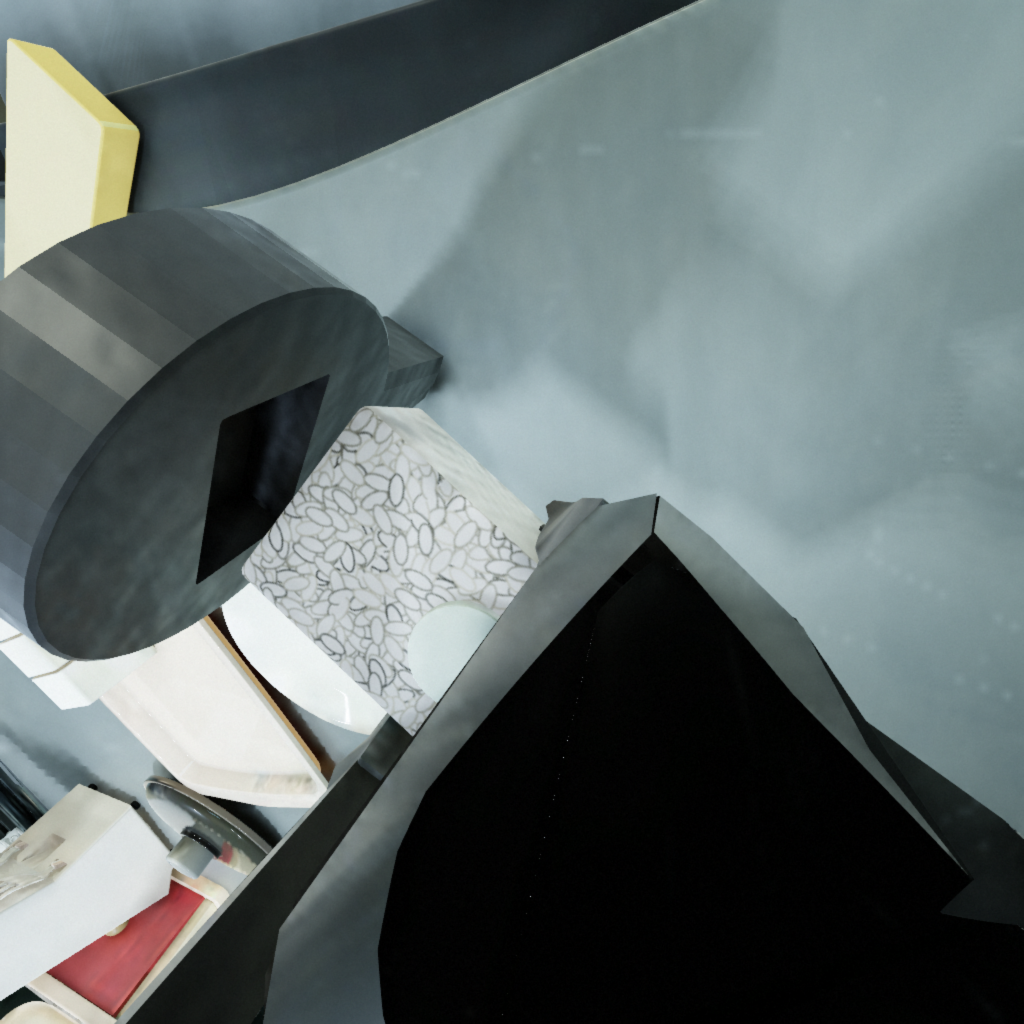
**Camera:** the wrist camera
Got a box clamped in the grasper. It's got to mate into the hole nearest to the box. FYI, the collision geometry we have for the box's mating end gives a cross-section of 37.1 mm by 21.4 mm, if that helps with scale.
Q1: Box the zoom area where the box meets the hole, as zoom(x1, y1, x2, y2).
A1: zoom(80, 290, 520, 730)
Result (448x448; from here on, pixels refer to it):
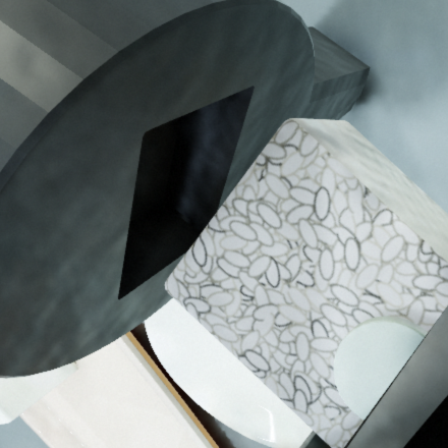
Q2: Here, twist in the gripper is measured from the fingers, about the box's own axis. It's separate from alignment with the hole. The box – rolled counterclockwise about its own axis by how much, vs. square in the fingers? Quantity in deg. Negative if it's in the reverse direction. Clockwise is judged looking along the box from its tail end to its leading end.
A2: -6
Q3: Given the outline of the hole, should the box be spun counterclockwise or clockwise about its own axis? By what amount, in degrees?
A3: Counterclockwise, 21 degrees
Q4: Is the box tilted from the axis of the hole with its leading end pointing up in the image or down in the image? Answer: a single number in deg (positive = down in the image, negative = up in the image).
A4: -8
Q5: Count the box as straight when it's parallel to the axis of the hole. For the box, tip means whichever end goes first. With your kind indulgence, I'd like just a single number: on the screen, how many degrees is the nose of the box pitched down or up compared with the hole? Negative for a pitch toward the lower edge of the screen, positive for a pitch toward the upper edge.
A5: +8°
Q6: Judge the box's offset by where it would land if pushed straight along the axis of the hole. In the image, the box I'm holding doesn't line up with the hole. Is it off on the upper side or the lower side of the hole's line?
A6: upper
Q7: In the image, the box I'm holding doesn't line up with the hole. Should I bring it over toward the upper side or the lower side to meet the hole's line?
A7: lower
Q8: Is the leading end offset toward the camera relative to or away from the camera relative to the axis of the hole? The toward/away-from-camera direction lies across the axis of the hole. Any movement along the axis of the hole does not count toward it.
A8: Away
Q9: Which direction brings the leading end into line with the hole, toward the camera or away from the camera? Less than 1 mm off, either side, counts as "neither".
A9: Toward
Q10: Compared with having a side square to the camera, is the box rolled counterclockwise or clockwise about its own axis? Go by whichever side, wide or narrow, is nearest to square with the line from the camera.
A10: Counterclockwise
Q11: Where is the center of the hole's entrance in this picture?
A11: (184, 196)
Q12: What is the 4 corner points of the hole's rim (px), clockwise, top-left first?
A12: (143, 132), (255, 84), (209, 235), (117, 301)
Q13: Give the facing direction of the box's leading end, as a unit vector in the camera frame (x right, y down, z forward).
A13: [-0.73, -0.68, 0.03]
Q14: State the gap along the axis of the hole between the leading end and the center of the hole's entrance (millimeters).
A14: 8.8 mm
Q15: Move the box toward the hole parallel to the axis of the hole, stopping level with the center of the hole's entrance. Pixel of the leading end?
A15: (215, 168)
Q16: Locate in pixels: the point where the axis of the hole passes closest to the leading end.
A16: (227, 226)
